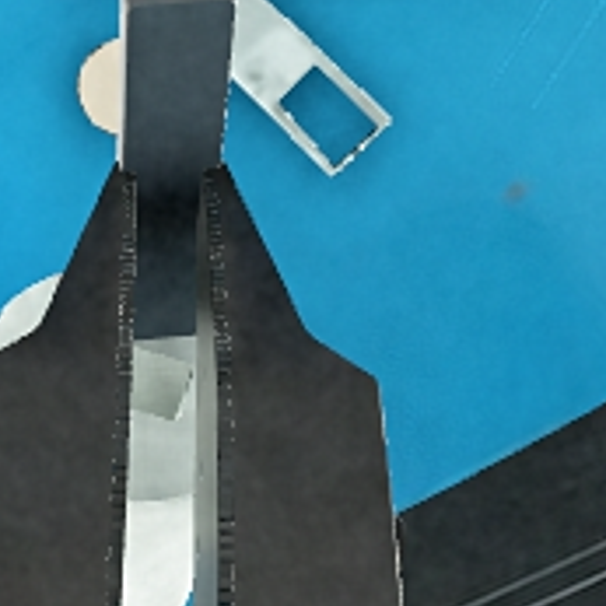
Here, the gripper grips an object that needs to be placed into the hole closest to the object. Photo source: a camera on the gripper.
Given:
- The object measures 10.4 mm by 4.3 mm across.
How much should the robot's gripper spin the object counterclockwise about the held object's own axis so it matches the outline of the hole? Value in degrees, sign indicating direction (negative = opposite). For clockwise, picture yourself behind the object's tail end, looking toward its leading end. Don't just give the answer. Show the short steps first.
Across its leading end, its midline runs from x=112, y=329 to x=199, y=322
Matched to the hole, that would run from x=114, y=317 to x=199, y=335
So it's rolled about 21° counterclockwise
Answer: -21

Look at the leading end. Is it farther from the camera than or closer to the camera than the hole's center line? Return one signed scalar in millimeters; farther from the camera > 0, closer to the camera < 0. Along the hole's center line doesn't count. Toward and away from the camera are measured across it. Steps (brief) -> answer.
Leading end at x=156, y=326, hole at x=126, y=375
Gap along the axis ≈ 6.0 mm
Pushed straight in, it lands at x=148, y=356
Its miss has a component of 23.7 px farther from the camera
Scale that way ≈ 6.56 px/mm
Offset = 23.7 / 6.56 = 3.6 mm
Answer: +3.6

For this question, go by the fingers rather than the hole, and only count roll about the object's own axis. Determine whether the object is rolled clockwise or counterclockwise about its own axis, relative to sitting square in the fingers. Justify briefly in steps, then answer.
Across its leading end, its midline runs from x=112, y=329 to x=199, y=322
Square in the fingers, that would run from x=112, y=324 to x=200, y=328
So it's rolled about 8° counterclockwise
Answer: Counterclockwise

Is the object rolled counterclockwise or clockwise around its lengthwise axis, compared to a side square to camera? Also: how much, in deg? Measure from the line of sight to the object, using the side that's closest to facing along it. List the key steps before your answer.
Across its leading end, its midline runs from x=112, y=329 to x=199, y=322
Square to the camera, that would run from x=112, y=323 to x=200, y=329
So it's rolled about 11° counterclockwise
Answer: Counterclockwise, 11°

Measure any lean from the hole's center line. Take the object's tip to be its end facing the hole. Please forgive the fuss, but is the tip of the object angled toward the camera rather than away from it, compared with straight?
No

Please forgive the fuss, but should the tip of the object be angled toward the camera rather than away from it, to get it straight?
Yes

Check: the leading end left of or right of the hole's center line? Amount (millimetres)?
Right, 1.9 mm
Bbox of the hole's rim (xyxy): [56, 329, 194, 422]
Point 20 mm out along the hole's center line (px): x=154, y=266
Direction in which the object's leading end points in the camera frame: [0.06, 0.61, 0.79]
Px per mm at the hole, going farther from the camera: 6.7
